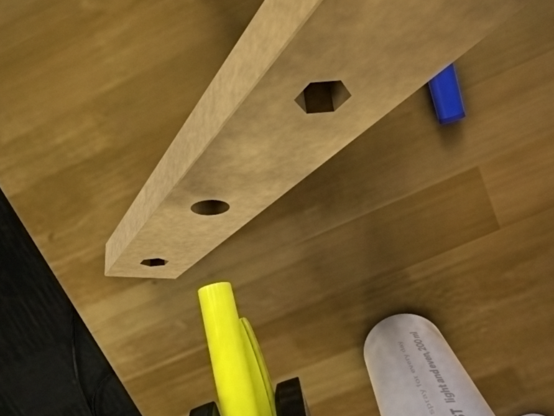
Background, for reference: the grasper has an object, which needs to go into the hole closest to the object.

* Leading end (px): (214, 286)
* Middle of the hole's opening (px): (210, 207)
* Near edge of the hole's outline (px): (209, 199)
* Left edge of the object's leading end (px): (197, 290)
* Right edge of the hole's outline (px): (229, 207)
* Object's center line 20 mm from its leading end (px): (227, 349)
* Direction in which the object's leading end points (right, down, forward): [-0.26, -0.91, 0.31]
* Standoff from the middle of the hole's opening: 31.0 mm
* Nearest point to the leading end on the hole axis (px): (214, 292)
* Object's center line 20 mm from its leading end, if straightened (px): (217, 350)
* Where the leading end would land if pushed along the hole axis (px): (209, 199)
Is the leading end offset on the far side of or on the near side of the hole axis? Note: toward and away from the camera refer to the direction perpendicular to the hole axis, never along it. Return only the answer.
Near side
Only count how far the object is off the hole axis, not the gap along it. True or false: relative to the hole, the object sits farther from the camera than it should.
False
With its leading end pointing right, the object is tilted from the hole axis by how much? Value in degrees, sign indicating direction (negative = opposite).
-9
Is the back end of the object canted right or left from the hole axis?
Right
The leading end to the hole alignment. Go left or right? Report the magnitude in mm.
0.0 mm
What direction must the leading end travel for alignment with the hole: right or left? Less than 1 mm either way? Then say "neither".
neither
